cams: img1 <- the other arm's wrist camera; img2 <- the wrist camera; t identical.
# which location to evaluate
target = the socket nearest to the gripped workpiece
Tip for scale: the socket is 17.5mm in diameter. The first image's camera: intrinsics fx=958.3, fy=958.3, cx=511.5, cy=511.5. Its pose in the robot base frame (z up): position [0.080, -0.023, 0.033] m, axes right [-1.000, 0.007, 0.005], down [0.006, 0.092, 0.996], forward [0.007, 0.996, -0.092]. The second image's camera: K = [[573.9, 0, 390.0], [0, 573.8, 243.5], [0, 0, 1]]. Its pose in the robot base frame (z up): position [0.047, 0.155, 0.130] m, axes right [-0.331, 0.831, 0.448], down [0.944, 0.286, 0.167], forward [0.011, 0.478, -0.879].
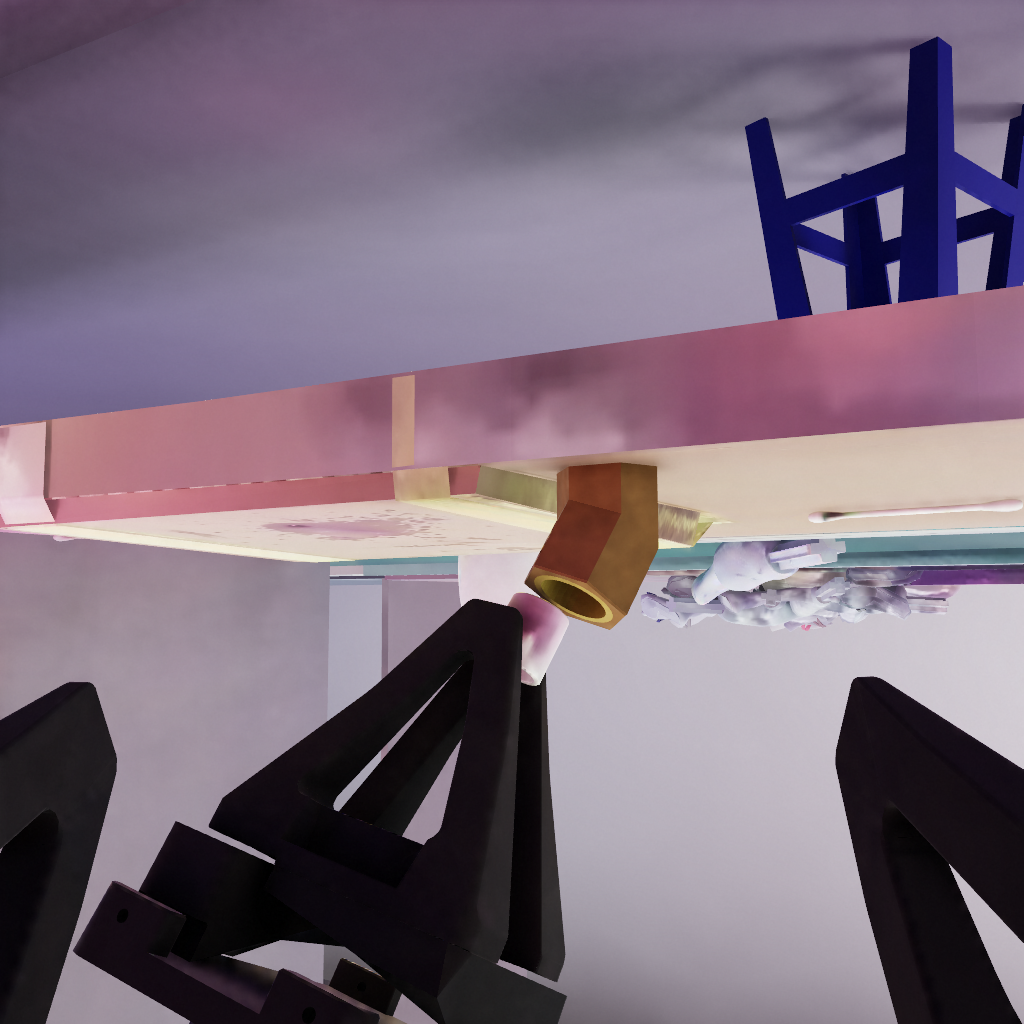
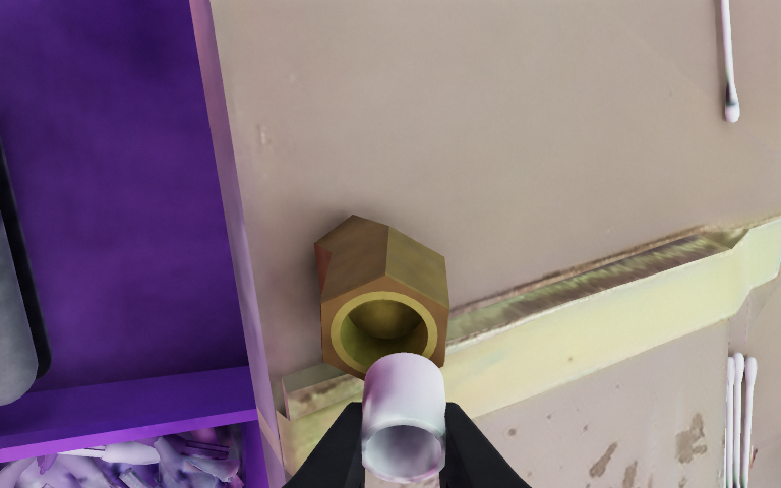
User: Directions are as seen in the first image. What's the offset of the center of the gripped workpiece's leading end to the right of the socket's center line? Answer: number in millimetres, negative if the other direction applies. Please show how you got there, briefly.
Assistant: Leading end at [541, 608], socket at [573, 599]
Gap along the axis ≈ 3.3 mm
Pushed straight in, it lands at [547, 597]
Its miss has a component of 23.7 px to the left
Scale that way ≈ 4.02 px/mm
Offset = 23.7 / 4.02 = 5.9 mm
=> -5.9
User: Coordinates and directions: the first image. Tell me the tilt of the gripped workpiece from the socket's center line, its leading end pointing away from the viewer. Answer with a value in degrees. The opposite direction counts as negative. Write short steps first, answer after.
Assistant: Leading end at [541, 608]
10 mm back along its center line: [523, 642]
If it were straight, that would be at [524, 642]
The difference has a component of 0.1 px away from the viewer
At about 1.11 px/mm, that's 0.1 / 1.11 = 0.1 mm
Its back end leans asin(0.1 / 10) = 1° that way, so its leading end points toward the viewer
=> -1
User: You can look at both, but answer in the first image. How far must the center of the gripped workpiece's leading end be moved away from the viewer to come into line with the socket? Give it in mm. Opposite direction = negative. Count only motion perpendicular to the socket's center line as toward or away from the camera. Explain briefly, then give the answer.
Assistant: The first image: leading end at [541, 608], socket at [573, 599]
The second image: leading end at [404, 382], socket at [383, 336]
Let g be the gap along the axis, d the offset away from the first image's camera, and s the offset to the right in the first image
s ≈ -5.9 mm
In the first image it looks 5.7 mm out along the axis: 0.94 g + 0.33 d = 5.7
In the second image it looks 4.6 mm across the axis (right is positive): 0.91 d + 0.42 s = 4.6
Solving: g = 3.3 mm, d = 7.8 mm
=> -7.8
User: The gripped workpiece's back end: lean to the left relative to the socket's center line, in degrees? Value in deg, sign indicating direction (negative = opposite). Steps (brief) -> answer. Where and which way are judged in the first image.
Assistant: Leading end at [541, 608]
10 mm back along its center line: [523, 642]
If it were straight, that would be at [524, 642]
The difference has a component of 0.4 px to the left
At about 4.03 px/mm, that's 0.4 / 4.03 = 0.1 mm
Its back end leans asin(0.1 / 10) = 1° that way, so its leading end points to the right
=> 1
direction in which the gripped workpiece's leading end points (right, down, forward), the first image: [0.46, -0.81, 0.37]
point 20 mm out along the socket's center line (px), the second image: [379, 409]
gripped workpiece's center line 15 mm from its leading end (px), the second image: [403, 441]
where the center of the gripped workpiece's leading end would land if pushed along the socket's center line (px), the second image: [404, 371]
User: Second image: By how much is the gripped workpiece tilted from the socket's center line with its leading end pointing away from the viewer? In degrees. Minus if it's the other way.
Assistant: -1
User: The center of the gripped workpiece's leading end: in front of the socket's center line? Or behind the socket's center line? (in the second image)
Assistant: behind
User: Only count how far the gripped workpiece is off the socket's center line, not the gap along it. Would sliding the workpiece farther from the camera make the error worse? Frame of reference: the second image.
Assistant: Yes
